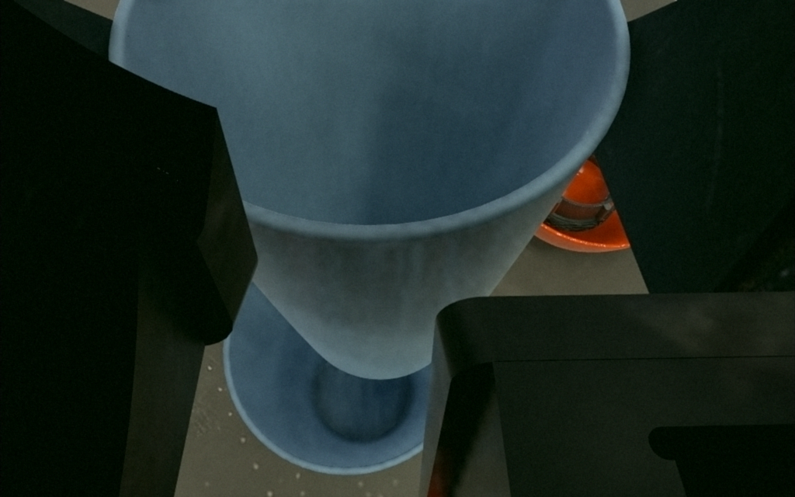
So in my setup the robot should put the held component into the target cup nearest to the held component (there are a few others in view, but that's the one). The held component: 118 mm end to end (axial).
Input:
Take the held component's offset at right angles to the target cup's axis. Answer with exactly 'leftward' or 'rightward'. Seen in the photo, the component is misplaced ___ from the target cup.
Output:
rightward
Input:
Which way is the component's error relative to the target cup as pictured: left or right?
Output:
Right
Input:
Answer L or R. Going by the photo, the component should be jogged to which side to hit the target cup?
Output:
L
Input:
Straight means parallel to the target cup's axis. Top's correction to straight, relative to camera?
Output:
5° toward the camera.
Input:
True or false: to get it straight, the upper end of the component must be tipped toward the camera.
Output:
True
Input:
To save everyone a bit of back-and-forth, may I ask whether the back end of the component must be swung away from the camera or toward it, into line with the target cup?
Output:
Toward
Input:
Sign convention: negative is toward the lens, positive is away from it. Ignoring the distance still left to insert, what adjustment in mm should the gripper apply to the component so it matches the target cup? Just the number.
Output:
-11.2
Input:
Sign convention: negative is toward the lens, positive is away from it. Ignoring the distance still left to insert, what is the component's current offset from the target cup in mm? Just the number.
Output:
11.2
